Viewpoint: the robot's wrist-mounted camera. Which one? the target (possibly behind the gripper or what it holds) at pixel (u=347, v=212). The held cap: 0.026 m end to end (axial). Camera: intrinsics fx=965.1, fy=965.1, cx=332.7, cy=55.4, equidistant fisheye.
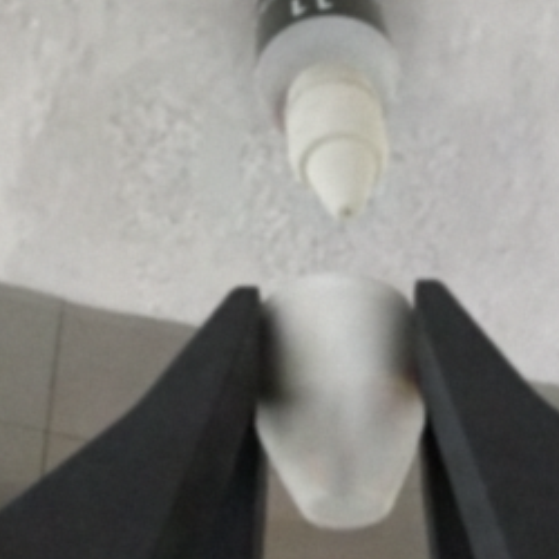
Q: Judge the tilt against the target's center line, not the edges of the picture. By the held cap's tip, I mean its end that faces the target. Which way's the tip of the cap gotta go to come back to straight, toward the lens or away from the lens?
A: Away
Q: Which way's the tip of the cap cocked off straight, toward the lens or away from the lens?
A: Toward
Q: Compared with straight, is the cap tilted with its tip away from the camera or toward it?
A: It's tilted with its tip toward the camera.
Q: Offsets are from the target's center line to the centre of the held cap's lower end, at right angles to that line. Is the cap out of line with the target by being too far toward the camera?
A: No
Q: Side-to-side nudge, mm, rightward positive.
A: 2.8 mm
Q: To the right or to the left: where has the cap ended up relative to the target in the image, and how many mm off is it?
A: To the left, 2.8 mm
